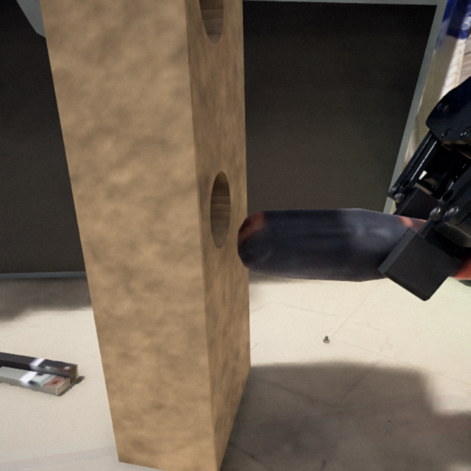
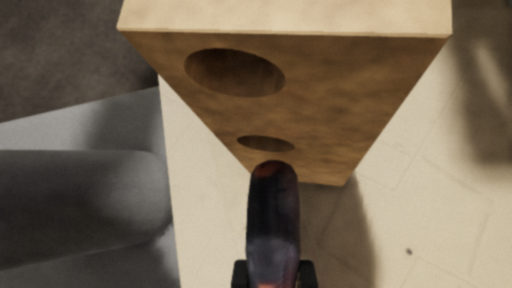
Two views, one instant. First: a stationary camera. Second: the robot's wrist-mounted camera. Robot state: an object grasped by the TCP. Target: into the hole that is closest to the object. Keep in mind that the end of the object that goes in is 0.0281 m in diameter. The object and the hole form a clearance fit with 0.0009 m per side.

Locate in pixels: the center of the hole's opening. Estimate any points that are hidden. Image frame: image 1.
(221, 210)

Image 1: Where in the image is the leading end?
(237, 242)

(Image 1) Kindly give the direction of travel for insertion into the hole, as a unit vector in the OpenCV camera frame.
[-0.97, -0.05, 0.22]

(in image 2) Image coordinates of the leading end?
(273, 161)

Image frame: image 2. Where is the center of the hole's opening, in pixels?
(265, 144)

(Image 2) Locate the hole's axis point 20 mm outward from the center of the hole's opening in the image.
(260, 182)

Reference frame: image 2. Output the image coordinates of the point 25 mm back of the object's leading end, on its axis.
(273, 207)

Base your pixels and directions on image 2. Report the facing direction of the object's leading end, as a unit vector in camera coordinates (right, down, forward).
[0.01, -0.97, 0.26]

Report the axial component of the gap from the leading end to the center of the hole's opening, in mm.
5.2

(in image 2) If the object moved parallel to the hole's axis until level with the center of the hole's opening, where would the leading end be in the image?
(274, 151)

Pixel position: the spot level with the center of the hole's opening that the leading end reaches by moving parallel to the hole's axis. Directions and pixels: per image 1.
(224, 241)

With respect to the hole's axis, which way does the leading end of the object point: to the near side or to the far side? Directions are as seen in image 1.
near side

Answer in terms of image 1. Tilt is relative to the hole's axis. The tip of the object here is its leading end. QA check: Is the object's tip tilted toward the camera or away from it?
The tip is tilted 7.1° toward the camera.

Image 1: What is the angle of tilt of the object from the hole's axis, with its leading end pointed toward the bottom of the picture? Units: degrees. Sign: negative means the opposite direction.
1.2

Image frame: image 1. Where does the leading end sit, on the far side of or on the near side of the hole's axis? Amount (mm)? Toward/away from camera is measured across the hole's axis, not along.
7.6 mm to the far side

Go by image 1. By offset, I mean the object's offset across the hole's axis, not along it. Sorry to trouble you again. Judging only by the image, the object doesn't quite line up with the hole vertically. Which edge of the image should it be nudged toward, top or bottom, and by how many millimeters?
Top, 12.3 mm

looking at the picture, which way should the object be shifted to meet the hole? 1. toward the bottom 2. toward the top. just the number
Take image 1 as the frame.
2
